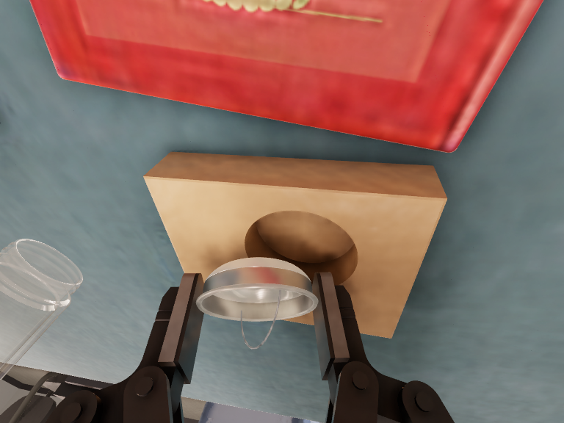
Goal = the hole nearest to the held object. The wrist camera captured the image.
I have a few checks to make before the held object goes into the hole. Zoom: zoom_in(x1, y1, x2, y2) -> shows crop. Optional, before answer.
zoom_in(140, 90, 420, 370)
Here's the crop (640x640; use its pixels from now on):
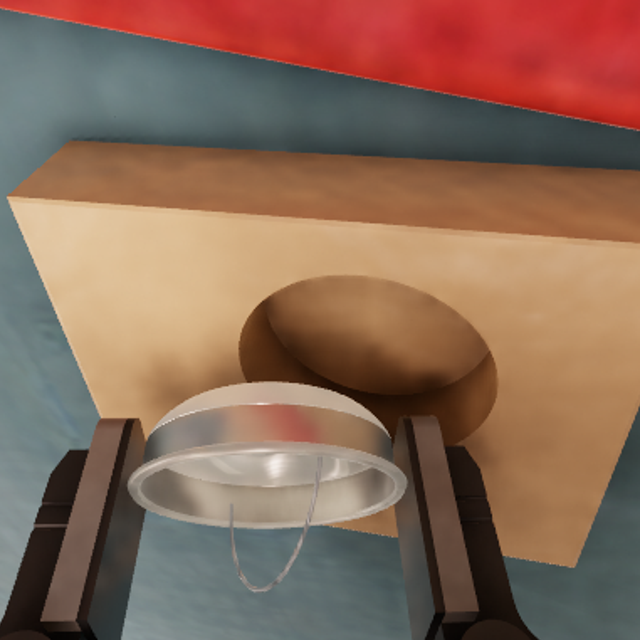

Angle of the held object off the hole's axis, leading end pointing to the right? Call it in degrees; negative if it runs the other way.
-15.9

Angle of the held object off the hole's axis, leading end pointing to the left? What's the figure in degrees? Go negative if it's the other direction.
15.9

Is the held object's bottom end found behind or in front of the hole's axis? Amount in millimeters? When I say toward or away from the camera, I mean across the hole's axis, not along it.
behind, 9.3 mm

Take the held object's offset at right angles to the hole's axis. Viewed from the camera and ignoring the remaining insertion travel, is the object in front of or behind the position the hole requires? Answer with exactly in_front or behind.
behind

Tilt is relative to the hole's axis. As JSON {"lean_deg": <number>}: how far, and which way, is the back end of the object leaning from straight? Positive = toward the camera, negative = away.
{"lean_deg": -14.4}

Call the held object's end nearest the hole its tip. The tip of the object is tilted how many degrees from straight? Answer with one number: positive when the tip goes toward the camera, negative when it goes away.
+14.4°

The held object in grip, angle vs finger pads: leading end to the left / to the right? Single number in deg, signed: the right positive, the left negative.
-0.1
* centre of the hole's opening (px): (363, 377)
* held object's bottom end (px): (271, 418)
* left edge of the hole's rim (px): (239, 341)
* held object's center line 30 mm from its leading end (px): (267, 583)
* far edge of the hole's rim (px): (338, 449)
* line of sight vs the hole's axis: 48.5°
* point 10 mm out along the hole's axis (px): (354, 416)
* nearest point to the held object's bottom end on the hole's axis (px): (355, 412)
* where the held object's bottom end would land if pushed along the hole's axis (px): (282, 384)
